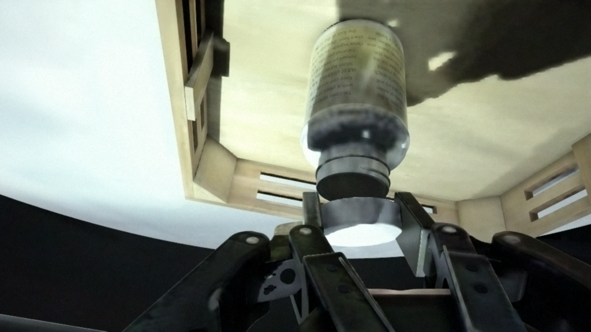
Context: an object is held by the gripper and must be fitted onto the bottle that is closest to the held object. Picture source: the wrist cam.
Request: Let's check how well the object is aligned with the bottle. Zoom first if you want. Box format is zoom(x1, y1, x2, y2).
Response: zoom(310, 90, 470, 250)
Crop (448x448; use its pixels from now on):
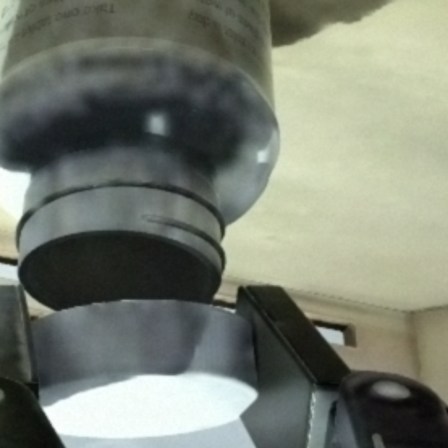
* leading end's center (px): [129, 342]
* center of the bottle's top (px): [117, 280]
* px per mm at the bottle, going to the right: 5.9
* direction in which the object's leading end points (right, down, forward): [0.00, -0.90, 0.44]
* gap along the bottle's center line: 11.6 mm
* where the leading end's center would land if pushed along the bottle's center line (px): [131, 281]
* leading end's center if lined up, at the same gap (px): [115, 341]
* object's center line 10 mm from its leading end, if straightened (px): [127, 398]
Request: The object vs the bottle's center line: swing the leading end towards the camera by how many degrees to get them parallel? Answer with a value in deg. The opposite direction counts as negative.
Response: -6
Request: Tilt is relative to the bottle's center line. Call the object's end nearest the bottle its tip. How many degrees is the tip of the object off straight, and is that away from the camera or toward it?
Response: 6°, toward the camera
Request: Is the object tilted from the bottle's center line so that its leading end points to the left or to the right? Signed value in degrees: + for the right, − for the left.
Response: -6
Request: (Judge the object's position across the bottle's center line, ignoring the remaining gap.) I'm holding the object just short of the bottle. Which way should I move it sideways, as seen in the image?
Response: Left.
